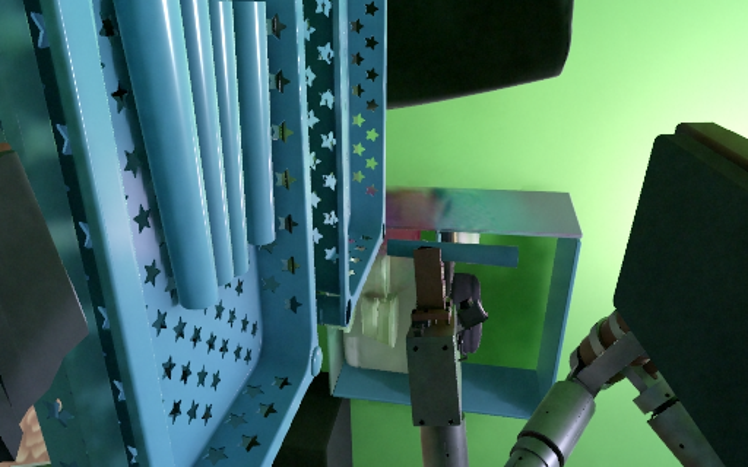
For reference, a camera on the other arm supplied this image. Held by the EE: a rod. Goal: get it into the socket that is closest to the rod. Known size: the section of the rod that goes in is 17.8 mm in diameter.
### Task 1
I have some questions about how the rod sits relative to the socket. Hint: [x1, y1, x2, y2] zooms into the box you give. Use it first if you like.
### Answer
[330, 170, 480, 320]
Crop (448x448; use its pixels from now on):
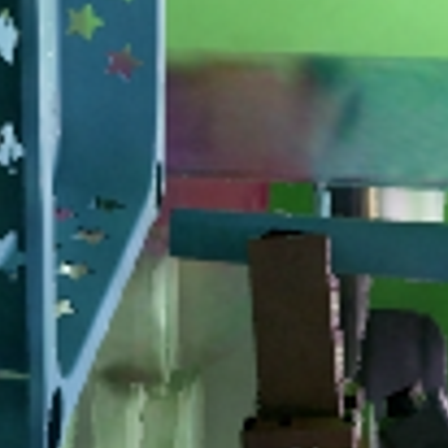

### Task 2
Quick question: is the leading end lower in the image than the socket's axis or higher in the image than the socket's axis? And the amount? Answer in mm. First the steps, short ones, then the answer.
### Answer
Leading end at (169, 232), socket at (159, 184)
Gap along the axis ≈ 4.8 mm
Pushed straight in, it lands at (155, 231)
Its miss has a component of 47.2 px toward the bottom of the picture
Scale that way ≈ 2.87 px/mm
Offset = 47.2 / 2.87 = 16.4 mm
So: Lower, 16.4 mm
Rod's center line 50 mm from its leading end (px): (313, 243)
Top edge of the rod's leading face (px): (171, 207)
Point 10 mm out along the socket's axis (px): (187, 186)
